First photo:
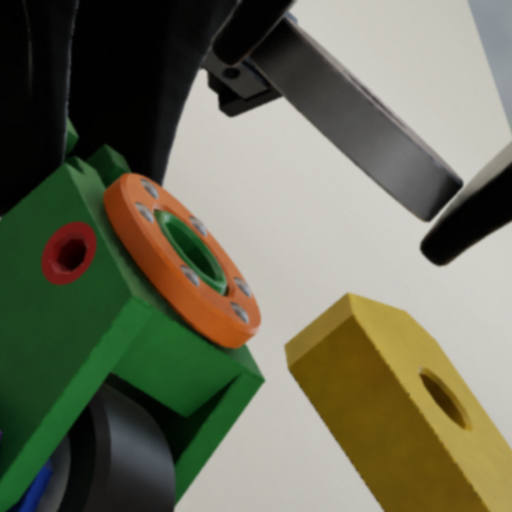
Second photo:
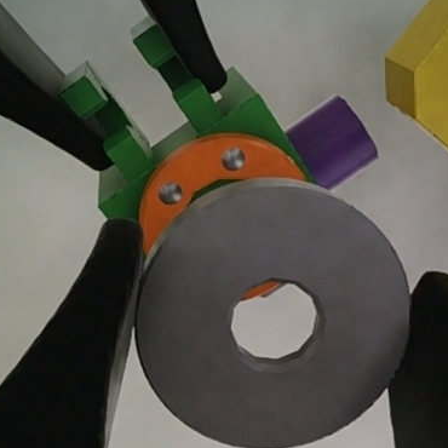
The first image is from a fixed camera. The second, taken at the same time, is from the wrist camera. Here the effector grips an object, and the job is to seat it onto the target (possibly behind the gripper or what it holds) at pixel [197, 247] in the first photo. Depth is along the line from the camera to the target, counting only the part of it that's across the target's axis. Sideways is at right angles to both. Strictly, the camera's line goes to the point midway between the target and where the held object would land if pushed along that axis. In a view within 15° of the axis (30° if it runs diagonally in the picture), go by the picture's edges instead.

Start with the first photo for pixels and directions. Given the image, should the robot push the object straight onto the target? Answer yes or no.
No. Swing the object's tail end 7° down in the image and 8° towards the camera, pivoting on its leading end. Move the object 1.6 mm up in the image and 1.4 mm away from the camera. Then slide it straight on.
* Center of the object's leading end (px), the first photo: x=337, y=140
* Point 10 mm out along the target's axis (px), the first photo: x=236, y=214
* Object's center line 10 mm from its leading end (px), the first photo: x=373, y=101
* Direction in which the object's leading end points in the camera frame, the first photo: [-0.68, 0.73, 0.09]
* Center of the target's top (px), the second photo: x=231, y=227
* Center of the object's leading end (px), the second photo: x=268, y=306
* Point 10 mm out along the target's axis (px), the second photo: x=238, y=244
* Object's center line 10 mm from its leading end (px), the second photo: x=275, y=325
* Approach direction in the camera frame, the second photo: [-0.19, -0.42, 0.89]
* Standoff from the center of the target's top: 34.7 mm
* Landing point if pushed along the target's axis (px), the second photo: x=236, y=234
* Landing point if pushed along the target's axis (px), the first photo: x=202, y=255
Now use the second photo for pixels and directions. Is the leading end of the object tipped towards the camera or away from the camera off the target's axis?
Away
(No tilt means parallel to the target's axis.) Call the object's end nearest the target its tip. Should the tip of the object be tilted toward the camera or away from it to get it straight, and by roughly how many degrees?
Toward the camera, 10°
